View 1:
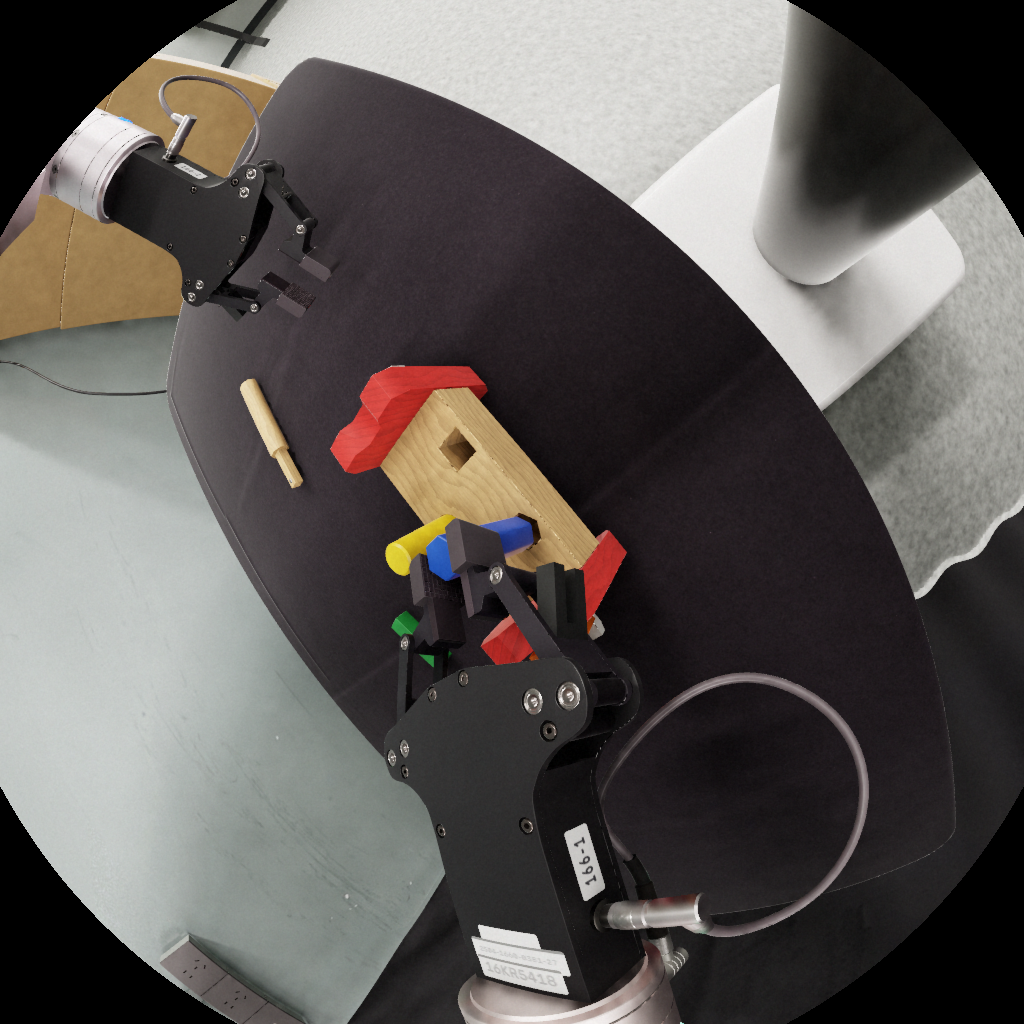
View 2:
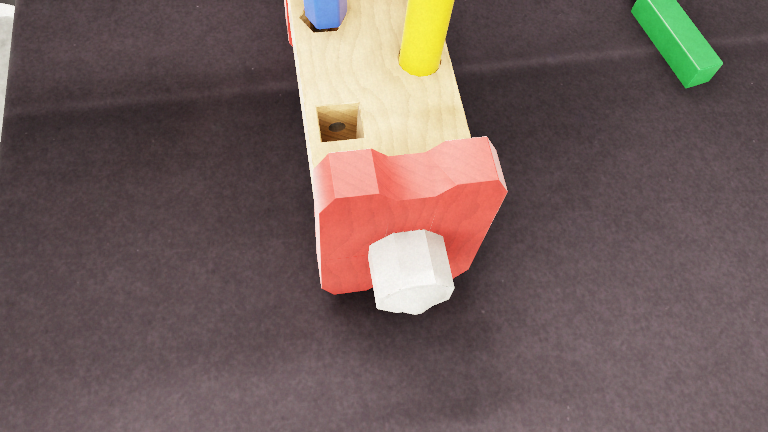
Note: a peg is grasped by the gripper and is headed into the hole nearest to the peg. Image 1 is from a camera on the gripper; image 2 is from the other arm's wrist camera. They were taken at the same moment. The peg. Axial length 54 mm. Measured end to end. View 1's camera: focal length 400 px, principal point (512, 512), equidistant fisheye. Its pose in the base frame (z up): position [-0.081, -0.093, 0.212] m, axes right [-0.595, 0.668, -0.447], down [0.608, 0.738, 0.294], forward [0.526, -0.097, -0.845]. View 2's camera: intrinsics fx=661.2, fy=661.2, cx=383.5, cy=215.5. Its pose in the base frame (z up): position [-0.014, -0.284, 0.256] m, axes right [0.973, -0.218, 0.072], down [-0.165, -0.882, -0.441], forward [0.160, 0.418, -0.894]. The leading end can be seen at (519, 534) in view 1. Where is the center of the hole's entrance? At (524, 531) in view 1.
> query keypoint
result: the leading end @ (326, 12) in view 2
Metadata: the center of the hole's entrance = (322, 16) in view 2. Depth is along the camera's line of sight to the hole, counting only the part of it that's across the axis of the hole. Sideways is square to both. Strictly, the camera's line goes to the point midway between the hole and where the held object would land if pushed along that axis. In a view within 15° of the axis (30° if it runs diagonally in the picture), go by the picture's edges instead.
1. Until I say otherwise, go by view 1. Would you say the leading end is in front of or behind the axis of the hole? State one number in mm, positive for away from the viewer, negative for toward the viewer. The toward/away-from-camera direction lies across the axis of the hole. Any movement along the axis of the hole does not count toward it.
1.5
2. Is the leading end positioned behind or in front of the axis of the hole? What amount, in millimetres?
1.5 mm behind
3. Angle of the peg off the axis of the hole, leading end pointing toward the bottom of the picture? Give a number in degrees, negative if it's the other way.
11
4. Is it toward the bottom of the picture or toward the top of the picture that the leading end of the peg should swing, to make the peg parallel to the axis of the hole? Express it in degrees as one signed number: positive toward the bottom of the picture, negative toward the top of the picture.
-11
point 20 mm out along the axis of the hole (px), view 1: (503, 547)
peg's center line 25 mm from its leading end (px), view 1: (488, 543)
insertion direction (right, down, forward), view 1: [0.45, -0.29, 0.84]
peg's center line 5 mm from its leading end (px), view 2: (325, 5)
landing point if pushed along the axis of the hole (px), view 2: (326, 16)
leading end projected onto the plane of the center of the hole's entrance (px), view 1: (521, 532)
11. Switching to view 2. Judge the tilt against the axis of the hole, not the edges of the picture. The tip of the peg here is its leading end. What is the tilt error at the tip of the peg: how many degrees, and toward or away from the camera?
11° away from the camera
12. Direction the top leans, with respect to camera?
Toward the camera.
